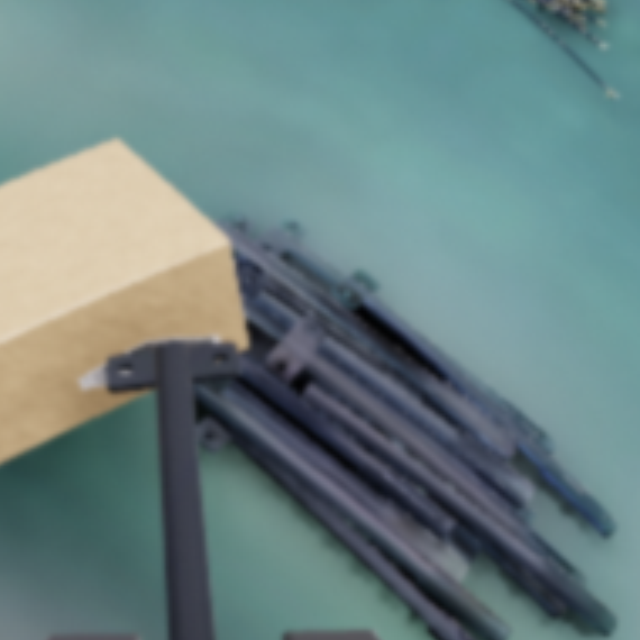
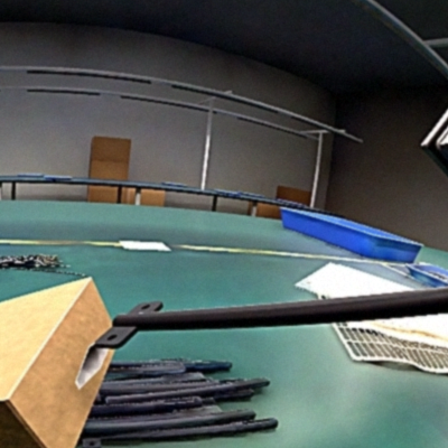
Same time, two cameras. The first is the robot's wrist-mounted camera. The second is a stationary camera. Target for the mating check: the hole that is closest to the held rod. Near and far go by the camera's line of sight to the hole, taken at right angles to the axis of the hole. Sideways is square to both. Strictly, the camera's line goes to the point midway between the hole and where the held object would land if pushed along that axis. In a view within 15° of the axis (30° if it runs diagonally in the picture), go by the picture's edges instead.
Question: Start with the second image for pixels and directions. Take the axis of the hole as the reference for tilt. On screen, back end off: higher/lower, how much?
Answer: Lower, 8°

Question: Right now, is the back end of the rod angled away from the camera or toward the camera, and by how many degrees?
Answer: Toward the camera, 20 degrees

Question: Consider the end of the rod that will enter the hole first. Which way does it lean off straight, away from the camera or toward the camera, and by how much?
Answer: Away from the camera, 20°

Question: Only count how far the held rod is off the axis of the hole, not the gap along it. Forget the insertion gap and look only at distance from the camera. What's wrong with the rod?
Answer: Too close to the camera.

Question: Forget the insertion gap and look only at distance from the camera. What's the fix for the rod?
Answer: Move it away from the camera.
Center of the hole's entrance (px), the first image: (150, 358)
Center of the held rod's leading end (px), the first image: (171, 349)
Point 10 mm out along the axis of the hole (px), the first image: (177, 395)
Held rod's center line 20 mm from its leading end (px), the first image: (177, 443)
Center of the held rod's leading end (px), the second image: (117, 322)
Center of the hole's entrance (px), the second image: (94, 357)
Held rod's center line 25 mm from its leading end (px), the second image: (218, 318)
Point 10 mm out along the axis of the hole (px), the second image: (132, 351)
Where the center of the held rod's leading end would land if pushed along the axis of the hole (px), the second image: (83, 329)
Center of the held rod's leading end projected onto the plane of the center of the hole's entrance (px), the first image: (145, 317)
